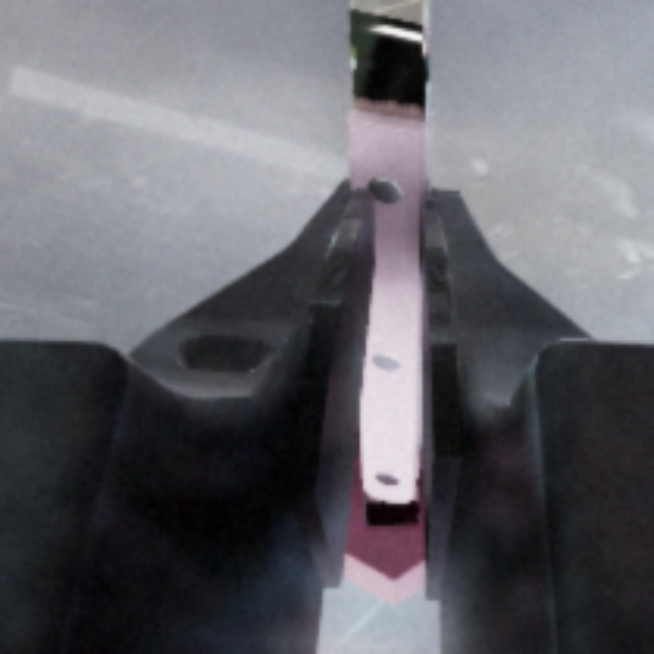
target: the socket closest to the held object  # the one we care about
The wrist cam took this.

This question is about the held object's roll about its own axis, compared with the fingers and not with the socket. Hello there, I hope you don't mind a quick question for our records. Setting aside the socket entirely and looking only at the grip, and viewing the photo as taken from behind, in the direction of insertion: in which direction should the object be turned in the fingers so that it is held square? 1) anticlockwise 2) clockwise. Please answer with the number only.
1
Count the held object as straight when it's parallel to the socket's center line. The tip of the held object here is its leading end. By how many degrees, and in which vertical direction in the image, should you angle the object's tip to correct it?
12° up
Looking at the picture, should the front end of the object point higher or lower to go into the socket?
higher
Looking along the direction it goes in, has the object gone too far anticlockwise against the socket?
No
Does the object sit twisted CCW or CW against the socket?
It sits twisted 15° CW.
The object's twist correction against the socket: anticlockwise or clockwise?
The twist correction is anticlockwise.
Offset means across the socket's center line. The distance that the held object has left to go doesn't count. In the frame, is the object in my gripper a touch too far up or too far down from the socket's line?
up
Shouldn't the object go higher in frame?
No
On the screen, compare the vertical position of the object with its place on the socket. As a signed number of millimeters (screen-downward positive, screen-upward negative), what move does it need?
+3.7 mm
